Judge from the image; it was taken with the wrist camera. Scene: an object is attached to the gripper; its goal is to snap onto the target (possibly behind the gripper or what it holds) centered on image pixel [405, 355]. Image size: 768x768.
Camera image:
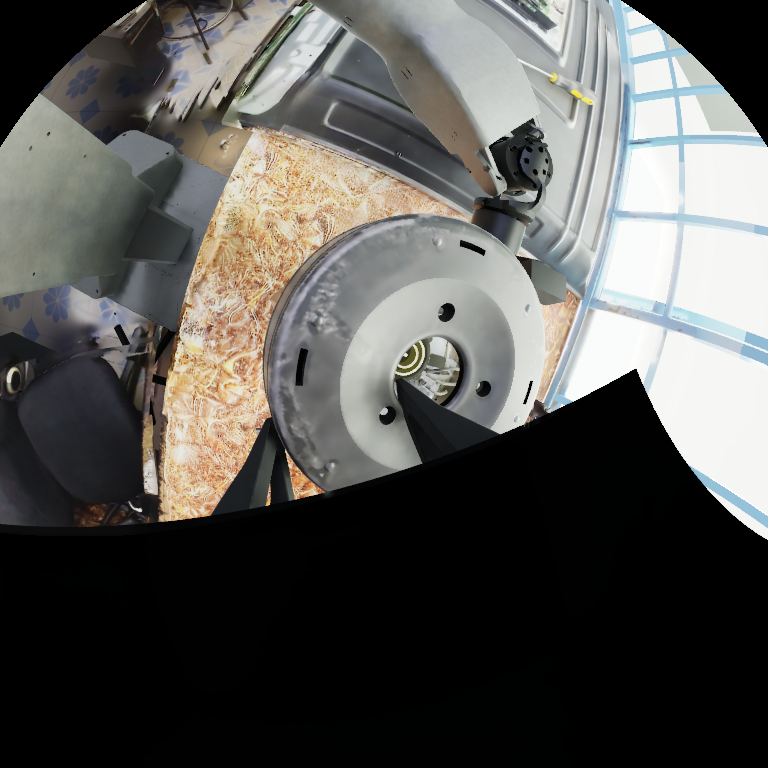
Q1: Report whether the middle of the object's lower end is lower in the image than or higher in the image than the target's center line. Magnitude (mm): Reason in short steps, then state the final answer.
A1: Leading end at [411, 365], target at [405, 355]
Gap along the axis ≈ 18.9 mm
Pushed straight on, it lands at [397, 356]
Its miss has a component of 0.3 px down in the image
Scale that way ≈ 1.62 px/mm
Offset = 0.3 / 1.62 = 0.2 mm
=> Lower, 0.2 mm

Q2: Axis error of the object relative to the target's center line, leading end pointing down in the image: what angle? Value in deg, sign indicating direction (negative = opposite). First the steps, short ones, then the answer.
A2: Leading end at [411, 365]
30 mm back along its center line: [440, 382]
If it were straight, that would be at [440, 384]
The difference has a component of 1.1 px up in the image
At about 2.06 px/mm, that's 1.1 / 2.06 = 0.5 mm
Its tail end leans asin(0.5 / 30) = 1° that way, so its leading end points down in the image
=> 1

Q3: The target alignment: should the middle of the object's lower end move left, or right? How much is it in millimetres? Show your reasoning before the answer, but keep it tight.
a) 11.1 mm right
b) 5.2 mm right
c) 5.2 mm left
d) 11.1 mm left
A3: Leading end at [411, 365], target at [405, 355]
Gap along the axis ≈ 18.9 mm
Pushed straight on, it lands at [397, 356]
Its miss has a component of 8.1 px left
Scale that way ≈ 1.55 px/mm
Offset = 8.1 / 1.55 = 5.2 mm
=> b

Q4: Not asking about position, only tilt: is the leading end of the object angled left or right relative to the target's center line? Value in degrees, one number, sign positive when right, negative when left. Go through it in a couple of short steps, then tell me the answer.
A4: Leading end at [411, 365]
30 mm back along its center line: [440, 382]
If it were straight, that would be at [440, 384]
The difference has a component of 0.4 px right
At about 1.9 px/mm, that's 0.4 / 1.9 = 0.2 mm
Its tail end leans asin(0.2 / 30) = 0° that way
=> 0
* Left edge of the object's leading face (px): [263, 384]
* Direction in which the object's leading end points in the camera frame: [-0.37, -0.32, 0.88]
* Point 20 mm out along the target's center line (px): [421, 364]
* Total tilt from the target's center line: 1 deg
